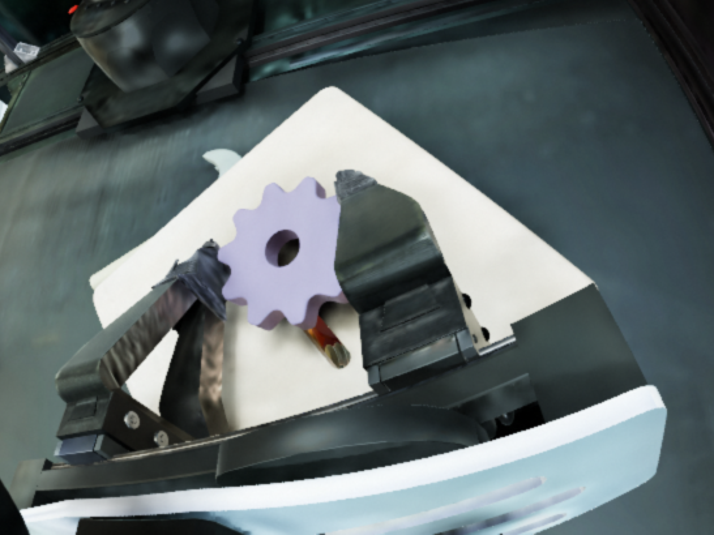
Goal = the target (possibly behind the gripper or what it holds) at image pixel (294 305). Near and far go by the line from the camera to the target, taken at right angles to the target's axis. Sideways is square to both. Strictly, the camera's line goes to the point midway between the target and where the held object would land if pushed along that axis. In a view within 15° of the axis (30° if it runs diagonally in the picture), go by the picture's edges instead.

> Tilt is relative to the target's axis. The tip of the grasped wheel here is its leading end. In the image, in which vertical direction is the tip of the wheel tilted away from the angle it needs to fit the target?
Up
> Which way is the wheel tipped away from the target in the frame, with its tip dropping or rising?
rising
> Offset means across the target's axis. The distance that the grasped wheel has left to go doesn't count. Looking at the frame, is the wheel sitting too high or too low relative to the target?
Too high
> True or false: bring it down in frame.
True
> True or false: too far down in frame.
False
